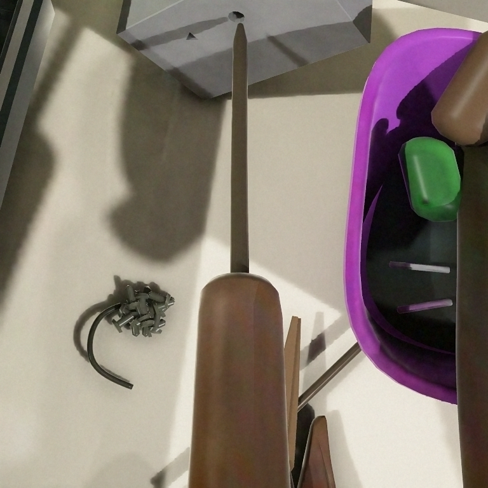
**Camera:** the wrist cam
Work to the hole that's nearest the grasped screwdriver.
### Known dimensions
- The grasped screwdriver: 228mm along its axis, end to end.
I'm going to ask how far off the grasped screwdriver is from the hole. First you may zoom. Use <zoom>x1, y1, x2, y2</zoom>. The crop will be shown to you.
<zoom>190, 0, 290, 100</zoom>
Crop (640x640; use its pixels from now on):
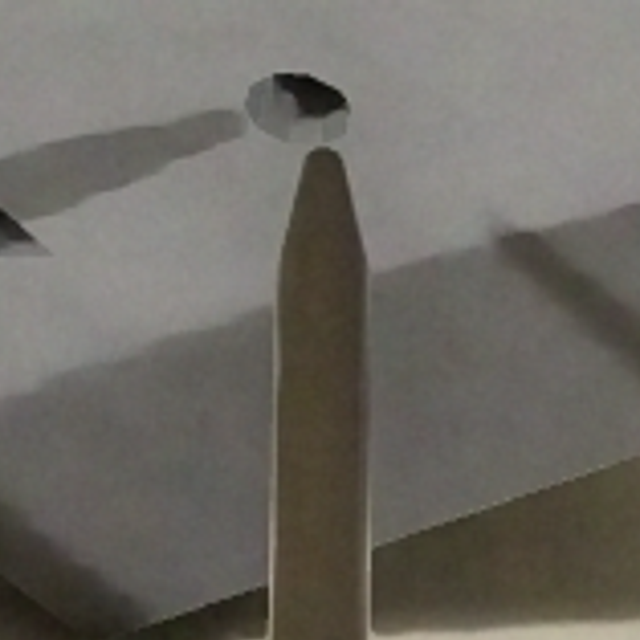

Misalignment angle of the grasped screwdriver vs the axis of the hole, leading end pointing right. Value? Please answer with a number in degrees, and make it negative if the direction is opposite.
-5

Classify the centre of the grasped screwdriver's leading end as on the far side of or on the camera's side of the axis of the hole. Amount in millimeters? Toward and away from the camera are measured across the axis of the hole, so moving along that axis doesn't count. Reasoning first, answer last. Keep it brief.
Leading end at [323, 163], hole at [299, 109]
Gap along the axis ≈ 6.0 mm
Pushed straight in, it lands at [335, 79]
Its miss has a component of 36.3 px towards the camera
Scale that way ≈ 11.6 px/mm
Offset = 36.3 / 11.6 = 3.1 mm
Final answer: 3.1 mm to the camera's side

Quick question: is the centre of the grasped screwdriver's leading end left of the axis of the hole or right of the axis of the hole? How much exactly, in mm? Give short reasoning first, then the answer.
Leading end at [323, 163], hole at [299, 109]
Gap along the axis ≈ 6.0 mm
Pushed straight in, it lands at [335, 79]
Its miss has a component of 31.6 px right
Scale that way ≈ 16.85 px/mm
Offset = 31.6 / 16.85 = 1.9 mm
Final answer: 1.9 mm right

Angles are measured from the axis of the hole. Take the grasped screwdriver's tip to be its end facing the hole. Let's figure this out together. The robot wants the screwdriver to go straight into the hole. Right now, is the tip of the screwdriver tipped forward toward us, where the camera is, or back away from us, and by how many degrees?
Back away from us, 11 degrees.

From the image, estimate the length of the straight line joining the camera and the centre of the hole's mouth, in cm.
23.1 cm

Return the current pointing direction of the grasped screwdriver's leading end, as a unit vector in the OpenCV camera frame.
[0.00, -0.88, 0.48]

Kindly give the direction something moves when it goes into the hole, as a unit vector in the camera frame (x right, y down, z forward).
[0.11, -0.95, 0.30]

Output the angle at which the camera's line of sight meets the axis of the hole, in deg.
50
